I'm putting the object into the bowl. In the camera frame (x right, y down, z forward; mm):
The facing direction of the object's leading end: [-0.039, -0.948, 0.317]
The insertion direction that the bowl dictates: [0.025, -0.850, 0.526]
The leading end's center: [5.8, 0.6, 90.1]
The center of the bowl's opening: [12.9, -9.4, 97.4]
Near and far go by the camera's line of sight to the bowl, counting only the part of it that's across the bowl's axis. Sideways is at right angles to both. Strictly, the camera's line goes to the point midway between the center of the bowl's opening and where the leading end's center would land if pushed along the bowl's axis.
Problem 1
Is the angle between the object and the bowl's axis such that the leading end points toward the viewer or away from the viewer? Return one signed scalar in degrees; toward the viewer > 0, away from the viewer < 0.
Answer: 14
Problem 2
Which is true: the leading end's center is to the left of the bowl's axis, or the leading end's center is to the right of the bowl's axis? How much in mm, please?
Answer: 6.6 mm left
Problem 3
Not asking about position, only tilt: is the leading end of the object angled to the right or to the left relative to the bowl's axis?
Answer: Left
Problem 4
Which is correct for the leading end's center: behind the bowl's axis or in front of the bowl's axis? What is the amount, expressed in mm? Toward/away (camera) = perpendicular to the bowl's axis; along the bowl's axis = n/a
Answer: 1.6 mm in front
